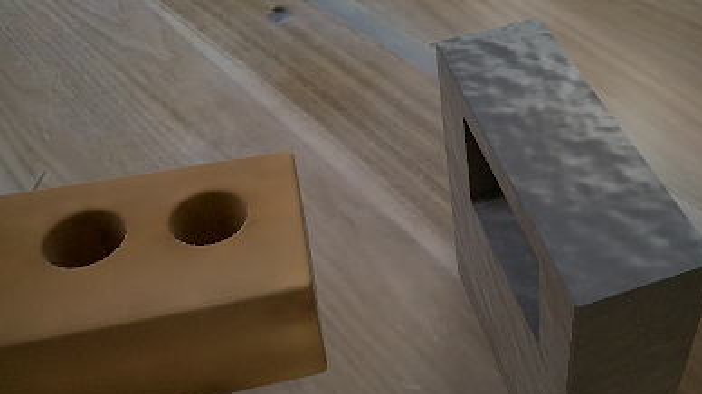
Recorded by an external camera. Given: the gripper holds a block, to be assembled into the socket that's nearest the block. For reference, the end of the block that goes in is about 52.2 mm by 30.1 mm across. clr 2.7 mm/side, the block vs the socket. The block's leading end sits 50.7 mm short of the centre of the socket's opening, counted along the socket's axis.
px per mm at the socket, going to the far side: 0.8
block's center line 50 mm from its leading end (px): (101, 293)
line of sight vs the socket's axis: 78°
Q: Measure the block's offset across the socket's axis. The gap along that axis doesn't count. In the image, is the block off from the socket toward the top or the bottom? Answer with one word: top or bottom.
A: top
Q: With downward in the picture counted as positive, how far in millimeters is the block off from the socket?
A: -7.2 mm
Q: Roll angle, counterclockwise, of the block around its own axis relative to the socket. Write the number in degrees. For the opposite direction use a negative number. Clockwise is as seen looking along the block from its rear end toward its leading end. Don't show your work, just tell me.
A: 5
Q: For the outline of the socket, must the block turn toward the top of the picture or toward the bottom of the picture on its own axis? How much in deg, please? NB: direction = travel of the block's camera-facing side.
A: down, 5°
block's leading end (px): (310, 255)
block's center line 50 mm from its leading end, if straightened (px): (107, 314)
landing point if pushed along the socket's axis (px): (496, 200)
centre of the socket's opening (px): (499, 227)
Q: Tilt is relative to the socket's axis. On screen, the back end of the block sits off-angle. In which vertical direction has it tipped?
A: Up
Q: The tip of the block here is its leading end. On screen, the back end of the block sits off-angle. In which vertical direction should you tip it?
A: Down
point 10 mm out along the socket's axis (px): (465, 238)
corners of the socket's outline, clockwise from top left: (462, 114), (542, 267), (539, 347), (468, 198)
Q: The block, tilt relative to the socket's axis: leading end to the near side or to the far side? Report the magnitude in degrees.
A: far side, 1°
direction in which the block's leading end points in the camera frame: [0.97, -0.16, 0.20]
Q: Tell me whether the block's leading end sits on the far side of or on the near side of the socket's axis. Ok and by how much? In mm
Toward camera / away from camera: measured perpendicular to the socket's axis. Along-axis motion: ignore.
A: Hard to tell from this view: probably between 13.0 mm to the near side and 3.0 mm to the near side. I'd look again from closer, or from another side.
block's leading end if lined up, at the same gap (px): (318, 282)
